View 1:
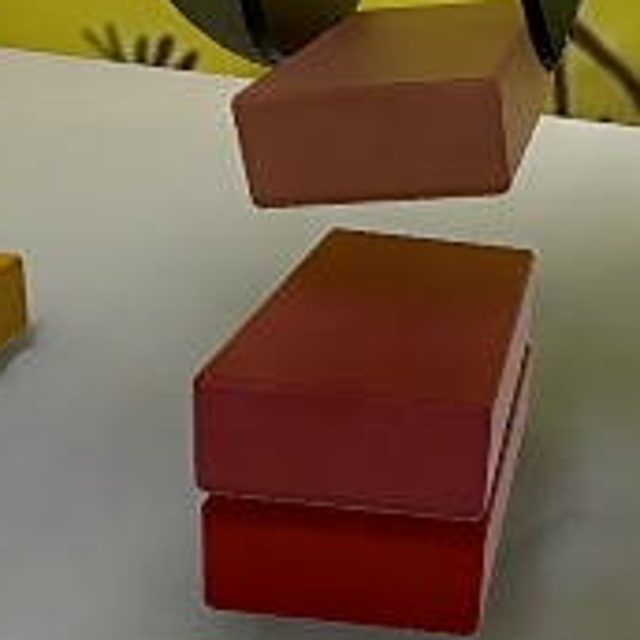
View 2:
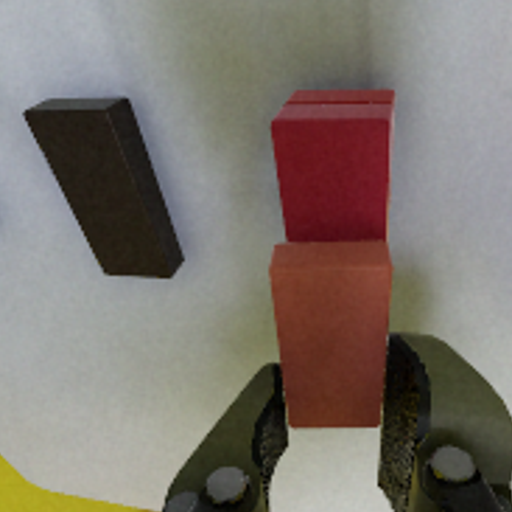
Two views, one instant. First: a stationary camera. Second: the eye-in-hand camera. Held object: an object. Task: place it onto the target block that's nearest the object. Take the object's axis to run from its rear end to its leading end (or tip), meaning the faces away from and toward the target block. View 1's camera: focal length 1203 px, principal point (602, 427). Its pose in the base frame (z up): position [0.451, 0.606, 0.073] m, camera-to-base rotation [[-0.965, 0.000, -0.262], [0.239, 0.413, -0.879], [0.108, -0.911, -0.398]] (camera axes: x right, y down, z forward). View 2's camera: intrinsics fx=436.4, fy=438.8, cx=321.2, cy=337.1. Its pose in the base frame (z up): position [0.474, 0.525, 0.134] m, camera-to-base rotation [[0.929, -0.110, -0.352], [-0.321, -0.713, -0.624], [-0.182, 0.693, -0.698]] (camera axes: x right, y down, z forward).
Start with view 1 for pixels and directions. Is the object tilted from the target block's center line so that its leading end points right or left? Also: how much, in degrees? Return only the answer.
right, 11 degrees

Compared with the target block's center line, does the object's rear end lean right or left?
left

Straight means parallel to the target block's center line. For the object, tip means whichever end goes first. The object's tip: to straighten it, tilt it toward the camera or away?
Toward, by 2°.

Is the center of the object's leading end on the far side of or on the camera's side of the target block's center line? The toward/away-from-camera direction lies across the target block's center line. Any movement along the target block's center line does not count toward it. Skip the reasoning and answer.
far side

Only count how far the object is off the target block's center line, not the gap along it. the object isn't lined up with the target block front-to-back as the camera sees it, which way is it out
back, away from the camera

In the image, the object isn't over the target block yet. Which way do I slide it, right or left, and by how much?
Left, 3.0 mm

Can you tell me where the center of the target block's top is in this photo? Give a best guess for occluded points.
(395, 299)

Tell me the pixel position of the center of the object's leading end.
(427, 137)

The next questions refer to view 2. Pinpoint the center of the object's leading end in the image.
(332, 331)

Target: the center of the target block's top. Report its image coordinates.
(334, 232)

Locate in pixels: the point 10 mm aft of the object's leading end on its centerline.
(332, 354)

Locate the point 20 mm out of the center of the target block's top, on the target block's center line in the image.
(321, 275)

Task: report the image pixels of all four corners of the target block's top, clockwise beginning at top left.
(266, 119), (391, 118), (384, 316), (294, 310)

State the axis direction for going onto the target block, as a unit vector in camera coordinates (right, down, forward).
[0.18, -0.69, 0.70]

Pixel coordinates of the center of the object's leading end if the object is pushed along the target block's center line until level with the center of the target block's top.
(339, 300)

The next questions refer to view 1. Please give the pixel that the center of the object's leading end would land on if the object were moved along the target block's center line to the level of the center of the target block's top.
(421, 245)
